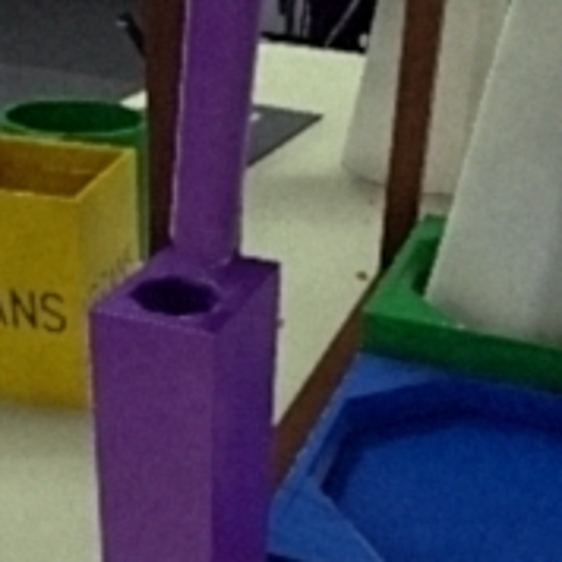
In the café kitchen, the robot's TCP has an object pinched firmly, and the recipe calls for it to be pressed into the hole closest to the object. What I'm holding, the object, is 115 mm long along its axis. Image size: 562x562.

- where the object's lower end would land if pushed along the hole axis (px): [202, 303]
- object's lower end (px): [202, 258]
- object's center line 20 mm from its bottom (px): [214, 124]
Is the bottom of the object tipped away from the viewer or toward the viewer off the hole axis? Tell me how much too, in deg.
4° away
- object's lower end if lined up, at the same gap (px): [177, 250]
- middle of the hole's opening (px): [178, 294]
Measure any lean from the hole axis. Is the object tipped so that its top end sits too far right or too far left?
right
